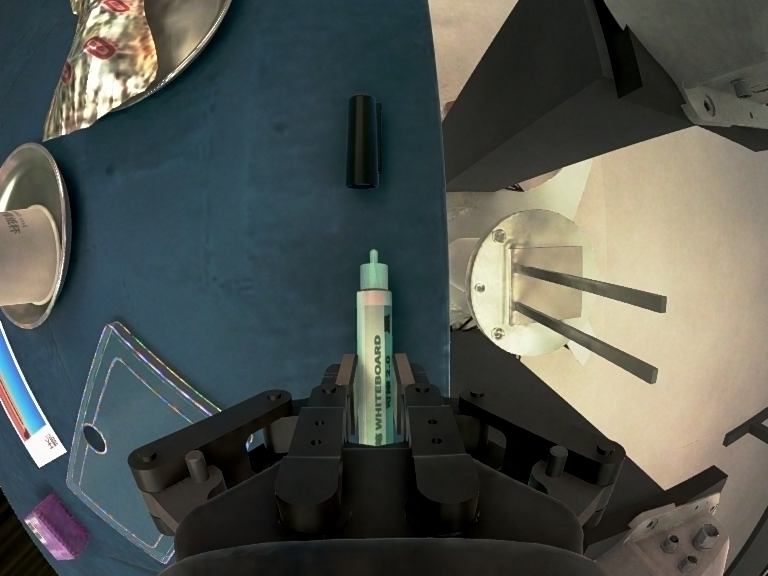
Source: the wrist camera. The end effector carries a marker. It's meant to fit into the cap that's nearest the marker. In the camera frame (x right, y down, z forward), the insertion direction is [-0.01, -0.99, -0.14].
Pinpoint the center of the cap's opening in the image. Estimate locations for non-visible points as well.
(361, 186)
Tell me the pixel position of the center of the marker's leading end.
(373, 249)
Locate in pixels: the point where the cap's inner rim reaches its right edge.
(376, 186)
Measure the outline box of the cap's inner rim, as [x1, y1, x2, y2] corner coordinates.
[347, 184, 376, 188]
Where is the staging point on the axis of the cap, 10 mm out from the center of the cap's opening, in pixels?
(362, 207)
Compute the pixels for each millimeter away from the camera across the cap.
0.3
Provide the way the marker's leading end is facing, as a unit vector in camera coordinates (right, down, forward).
[-0.01, -0.99, 0.12]
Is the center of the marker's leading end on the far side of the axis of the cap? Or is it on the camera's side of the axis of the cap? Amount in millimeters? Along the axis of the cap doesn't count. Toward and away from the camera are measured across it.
Unclear from this view: probably between 13.0 mm to the camera's side and 1.0 mm to the far side. I'd look again from closer, or from another side.
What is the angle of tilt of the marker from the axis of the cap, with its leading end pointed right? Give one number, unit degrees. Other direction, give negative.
0
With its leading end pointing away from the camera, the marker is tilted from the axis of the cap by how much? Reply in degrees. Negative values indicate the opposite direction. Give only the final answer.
15
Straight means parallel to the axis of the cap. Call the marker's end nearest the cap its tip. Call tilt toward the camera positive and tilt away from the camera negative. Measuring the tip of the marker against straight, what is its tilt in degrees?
-15°
